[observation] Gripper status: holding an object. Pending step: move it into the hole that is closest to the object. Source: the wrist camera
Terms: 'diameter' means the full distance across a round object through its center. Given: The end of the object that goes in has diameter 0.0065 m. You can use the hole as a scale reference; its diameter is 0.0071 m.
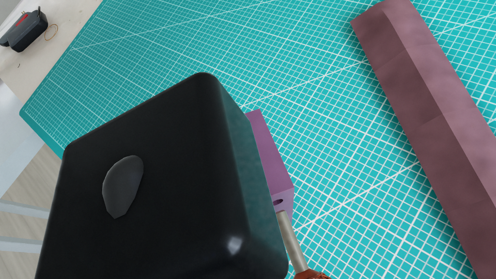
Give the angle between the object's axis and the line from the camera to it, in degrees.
86°
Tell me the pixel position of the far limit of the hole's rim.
[277, 204]
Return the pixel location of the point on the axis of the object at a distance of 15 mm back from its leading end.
[290, 241]
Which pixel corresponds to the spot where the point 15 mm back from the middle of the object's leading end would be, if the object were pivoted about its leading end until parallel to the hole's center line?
[290, 241]
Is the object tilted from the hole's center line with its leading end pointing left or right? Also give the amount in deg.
0°
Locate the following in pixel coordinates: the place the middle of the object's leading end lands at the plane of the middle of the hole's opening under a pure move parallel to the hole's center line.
[274, 201]
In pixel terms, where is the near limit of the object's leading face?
[278, 211]
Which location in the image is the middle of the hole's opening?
[276, 202]
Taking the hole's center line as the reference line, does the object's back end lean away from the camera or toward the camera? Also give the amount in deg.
Away, 13°
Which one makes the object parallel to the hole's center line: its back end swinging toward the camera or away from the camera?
Toward
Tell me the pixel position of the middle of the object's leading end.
[278, 211]
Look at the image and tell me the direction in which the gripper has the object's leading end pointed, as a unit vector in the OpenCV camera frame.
[-0.35, -0.89, 0.30]
